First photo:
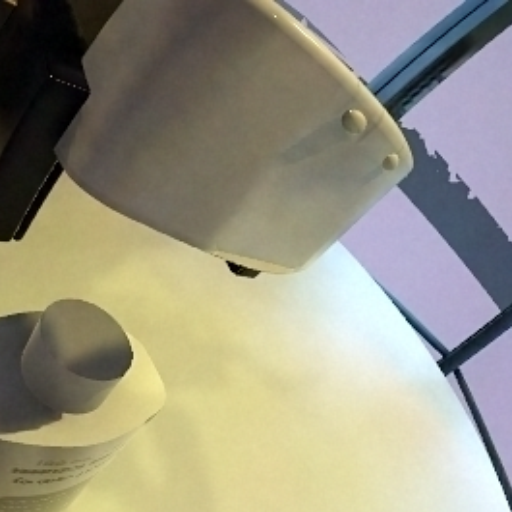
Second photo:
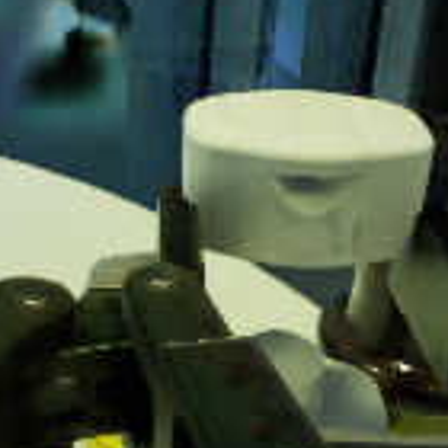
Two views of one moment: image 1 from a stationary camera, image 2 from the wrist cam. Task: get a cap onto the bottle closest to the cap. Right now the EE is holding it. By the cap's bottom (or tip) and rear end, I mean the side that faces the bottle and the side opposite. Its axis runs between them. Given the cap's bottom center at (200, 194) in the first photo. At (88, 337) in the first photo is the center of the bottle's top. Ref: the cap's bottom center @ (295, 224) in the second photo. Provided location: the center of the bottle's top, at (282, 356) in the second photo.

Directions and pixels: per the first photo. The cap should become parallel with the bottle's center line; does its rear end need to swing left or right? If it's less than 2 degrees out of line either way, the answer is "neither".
neither
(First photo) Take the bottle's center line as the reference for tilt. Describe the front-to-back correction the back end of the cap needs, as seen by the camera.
Leaning toward the camera
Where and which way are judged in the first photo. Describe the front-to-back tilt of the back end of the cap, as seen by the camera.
Leaning away from the camera
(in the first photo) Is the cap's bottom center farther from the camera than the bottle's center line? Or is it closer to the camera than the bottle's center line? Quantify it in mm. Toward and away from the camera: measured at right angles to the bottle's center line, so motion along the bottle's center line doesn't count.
0.4 mm closer
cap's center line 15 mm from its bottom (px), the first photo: (273, 109)
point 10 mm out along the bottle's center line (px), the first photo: (116, 298)
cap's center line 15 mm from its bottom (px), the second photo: (302, 157)
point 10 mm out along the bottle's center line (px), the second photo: (286, 317)
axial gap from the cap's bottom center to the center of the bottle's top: 32.0 mm
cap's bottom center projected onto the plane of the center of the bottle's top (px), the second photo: (282, 354)
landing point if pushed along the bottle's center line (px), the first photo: (89, 339)
